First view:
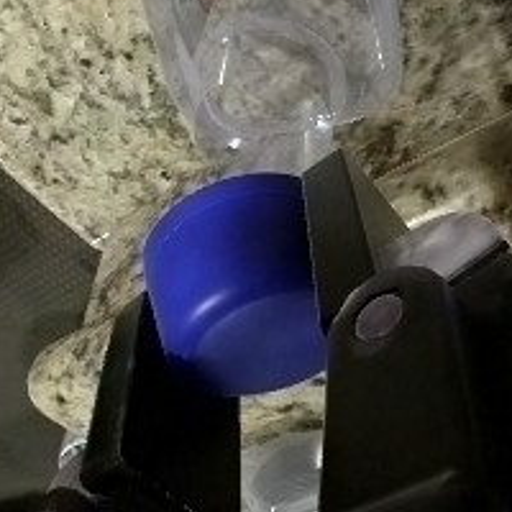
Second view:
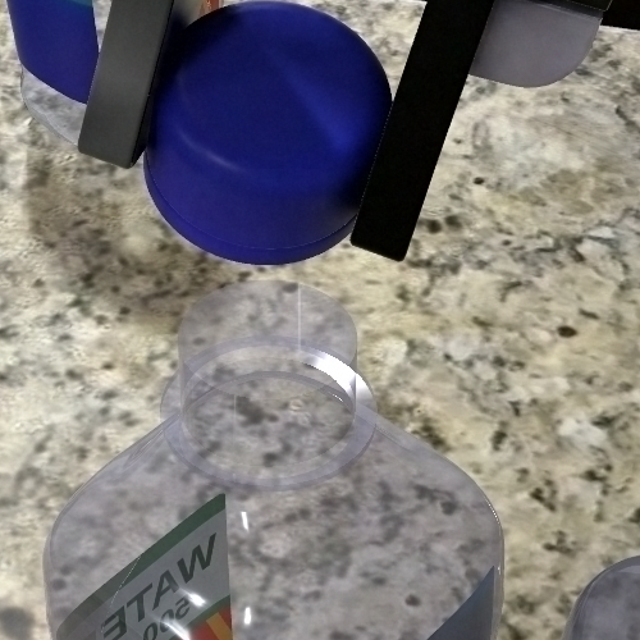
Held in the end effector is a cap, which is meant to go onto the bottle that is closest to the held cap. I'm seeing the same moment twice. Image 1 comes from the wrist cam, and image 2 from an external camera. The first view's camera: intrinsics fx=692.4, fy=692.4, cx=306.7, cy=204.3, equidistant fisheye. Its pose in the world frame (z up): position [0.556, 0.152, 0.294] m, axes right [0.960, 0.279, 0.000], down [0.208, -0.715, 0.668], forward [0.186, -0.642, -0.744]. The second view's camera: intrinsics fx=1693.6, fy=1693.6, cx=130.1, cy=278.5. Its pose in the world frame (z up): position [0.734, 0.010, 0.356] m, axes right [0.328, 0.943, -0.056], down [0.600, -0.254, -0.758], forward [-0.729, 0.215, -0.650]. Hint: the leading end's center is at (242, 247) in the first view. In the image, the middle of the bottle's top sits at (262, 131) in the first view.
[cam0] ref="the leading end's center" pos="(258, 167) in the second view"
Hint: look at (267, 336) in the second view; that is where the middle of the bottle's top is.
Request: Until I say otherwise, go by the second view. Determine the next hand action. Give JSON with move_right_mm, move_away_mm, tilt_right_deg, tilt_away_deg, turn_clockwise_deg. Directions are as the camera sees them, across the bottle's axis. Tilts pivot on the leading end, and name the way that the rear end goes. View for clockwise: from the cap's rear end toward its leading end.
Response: {"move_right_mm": 1.1, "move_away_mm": -1.1, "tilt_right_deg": -8, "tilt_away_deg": 18, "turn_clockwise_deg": 0}
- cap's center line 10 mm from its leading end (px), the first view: (261, 298)
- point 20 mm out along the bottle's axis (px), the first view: (255, 205)
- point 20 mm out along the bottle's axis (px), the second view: (266, 227)
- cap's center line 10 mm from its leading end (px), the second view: (268, 122)
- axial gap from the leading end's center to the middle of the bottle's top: 29 mm
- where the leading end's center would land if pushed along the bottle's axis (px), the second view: (259, 331)
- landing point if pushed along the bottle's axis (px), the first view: (253, 132)

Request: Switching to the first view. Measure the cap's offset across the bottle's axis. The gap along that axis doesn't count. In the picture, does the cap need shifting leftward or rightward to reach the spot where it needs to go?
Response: It needs shifting rightward.

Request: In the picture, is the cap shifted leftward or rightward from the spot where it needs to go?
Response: It's shifted leftward.
